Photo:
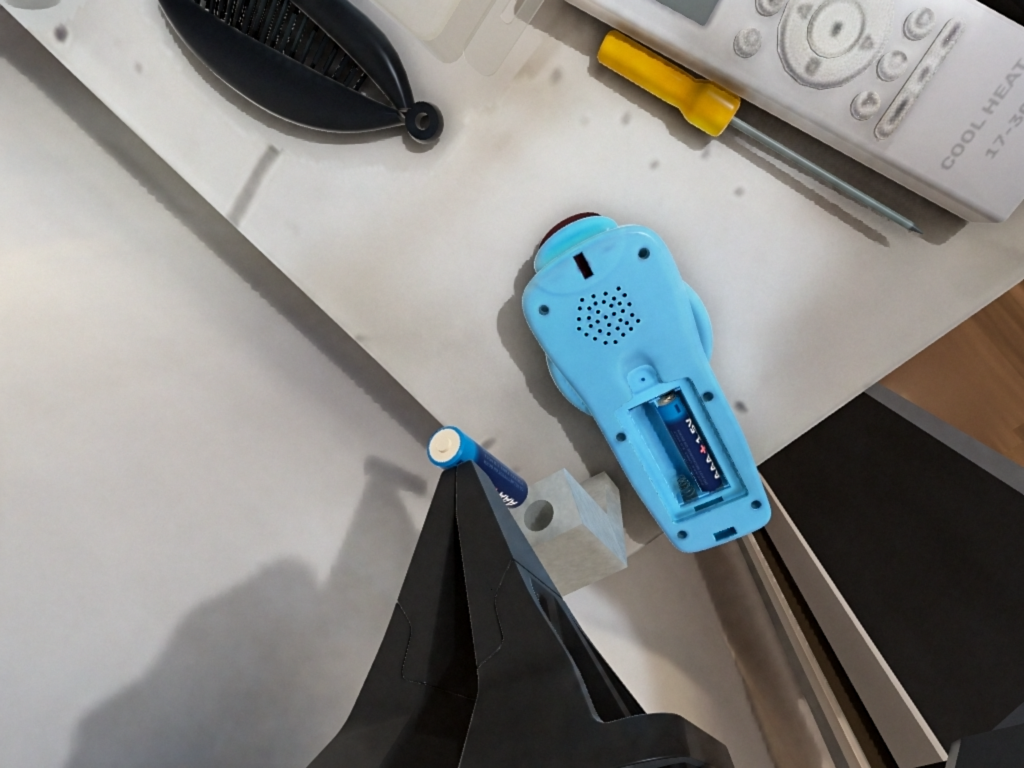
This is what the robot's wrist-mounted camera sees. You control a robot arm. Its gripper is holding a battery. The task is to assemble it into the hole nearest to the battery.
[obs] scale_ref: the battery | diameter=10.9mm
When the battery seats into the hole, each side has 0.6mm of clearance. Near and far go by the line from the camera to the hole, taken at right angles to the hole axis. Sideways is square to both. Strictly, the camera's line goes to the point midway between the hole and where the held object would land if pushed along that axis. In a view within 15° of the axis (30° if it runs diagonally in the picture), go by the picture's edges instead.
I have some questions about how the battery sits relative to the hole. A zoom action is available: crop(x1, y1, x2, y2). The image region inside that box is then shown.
crop(490, 430, 630, 570)
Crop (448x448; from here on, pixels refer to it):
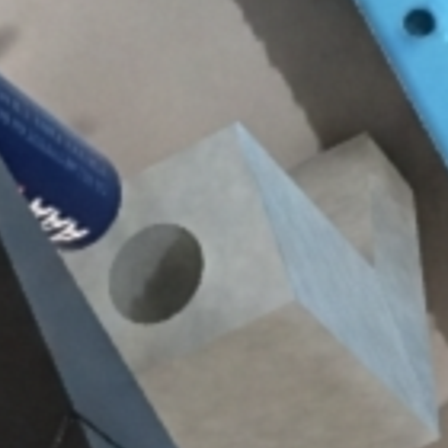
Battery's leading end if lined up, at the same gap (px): [52, 182]
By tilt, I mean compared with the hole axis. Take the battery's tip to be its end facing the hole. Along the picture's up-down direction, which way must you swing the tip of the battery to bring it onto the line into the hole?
Downward
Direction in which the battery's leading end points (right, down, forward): [0.38, 0.43, 0.81]
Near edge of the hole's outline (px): [189, 302]
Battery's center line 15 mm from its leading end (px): [13, 158]
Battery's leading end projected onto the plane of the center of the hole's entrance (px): [176, 289]
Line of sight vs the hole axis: 37 deg
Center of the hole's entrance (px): [155, 272]
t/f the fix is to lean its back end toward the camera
false
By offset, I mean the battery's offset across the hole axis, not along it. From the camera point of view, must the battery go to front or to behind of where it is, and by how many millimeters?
To behind, 3.7 mm
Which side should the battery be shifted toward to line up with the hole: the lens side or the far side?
the far side
